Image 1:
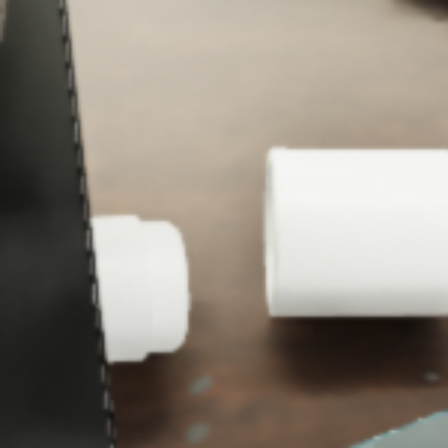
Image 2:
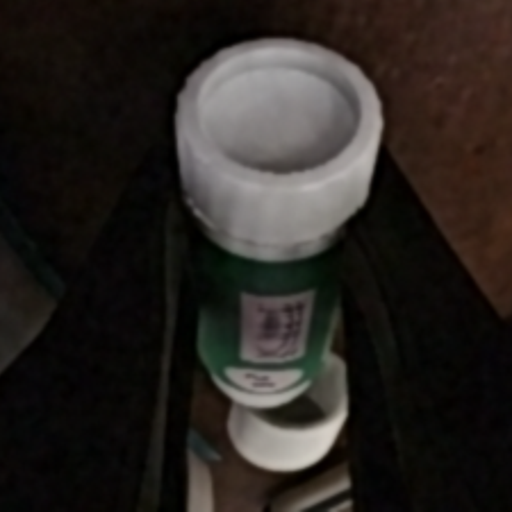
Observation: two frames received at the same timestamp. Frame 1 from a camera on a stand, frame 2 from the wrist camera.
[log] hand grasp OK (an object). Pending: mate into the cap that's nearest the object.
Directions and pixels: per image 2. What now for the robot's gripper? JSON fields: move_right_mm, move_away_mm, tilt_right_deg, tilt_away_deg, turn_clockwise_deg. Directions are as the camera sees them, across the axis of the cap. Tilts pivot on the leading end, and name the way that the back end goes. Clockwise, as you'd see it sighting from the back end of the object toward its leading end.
{"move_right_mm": 6.1, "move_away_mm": 4.2, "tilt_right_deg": 3, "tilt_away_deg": 10, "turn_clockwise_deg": 0}
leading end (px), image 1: (176, 285)
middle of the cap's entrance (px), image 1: (269, 232)
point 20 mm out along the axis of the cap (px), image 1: (96, 233)
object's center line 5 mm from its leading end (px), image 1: (133, 288)
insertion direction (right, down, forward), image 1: [1.00, 0.00, 0.09]
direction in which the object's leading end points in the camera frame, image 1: [0.97, -0.05, 0.25]
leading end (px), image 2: (261, 367)
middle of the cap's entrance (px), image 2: (296, 383)
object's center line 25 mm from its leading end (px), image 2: (265, 312)
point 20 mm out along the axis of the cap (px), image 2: (314, 330)
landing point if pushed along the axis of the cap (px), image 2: (254, 394)
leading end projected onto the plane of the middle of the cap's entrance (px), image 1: (272, 285)
